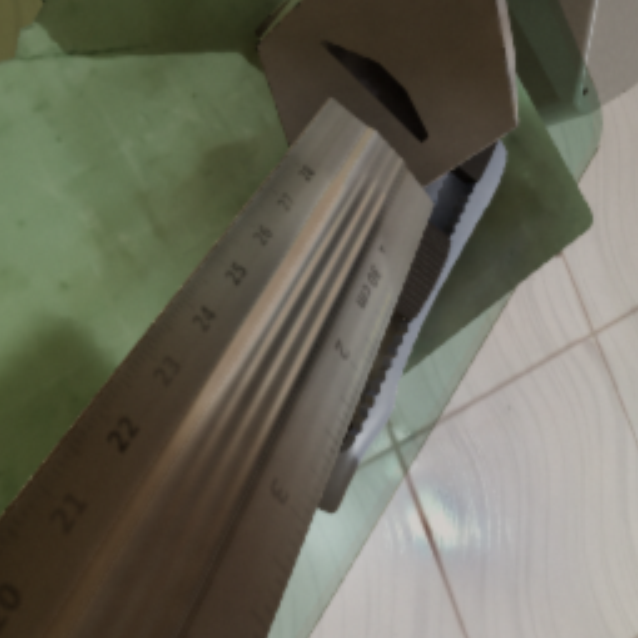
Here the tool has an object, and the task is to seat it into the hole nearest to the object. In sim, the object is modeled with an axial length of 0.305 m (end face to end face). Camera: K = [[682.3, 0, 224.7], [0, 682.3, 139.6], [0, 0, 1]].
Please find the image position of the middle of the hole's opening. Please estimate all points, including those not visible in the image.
(381, 85)
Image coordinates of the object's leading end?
(385, 149)
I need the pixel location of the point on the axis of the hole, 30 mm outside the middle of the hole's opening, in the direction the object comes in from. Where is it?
(362, 145)
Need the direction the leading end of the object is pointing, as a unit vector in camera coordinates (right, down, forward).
[0.44, -0.46, 0.77]
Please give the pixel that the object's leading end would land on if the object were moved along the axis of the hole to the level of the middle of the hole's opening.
(400, 92)
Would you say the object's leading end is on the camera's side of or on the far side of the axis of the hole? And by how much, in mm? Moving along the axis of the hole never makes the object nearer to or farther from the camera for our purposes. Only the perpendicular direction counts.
0.7 mm to the far side
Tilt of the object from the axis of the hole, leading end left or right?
Right
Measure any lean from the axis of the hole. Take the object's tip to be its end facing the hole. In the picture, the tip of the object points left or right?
right
